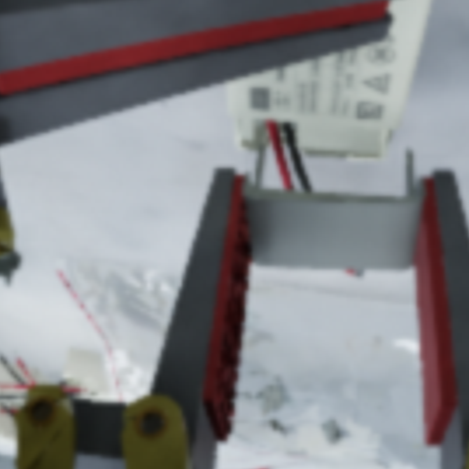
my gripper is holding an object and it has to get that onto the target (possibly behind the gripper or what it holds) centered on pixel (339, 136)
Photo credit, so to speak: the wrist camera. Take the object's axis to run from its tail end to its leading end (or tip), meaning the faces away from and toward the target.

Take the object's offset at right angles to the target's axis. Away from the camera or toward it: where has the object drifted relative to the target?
Away from it

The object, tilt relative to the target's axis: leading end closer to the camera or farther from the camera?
farther

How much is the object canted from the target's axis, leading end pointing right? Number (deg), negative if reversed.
-0.5

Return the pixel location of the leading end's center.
x=334, y=179

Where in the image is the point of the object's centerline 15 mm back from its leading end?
x=333, y=227

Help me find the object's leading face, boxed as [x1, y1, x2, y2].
[258, 145, 412, 210]

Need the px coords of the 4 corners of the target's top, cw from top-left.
x=297, y=116, x=385, y=123, x=378, y=155, x=295, y=148

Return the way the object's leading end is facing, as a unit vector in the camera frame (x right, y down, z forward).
[0.08, -0.69, 0.72]

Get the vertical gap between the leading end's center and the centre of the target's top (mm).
6.3 mm

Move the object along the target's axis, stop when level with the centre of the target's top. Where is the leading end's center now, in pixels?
x=335, y=158

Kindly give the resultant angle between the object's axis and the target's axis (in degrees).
10.5 degrees
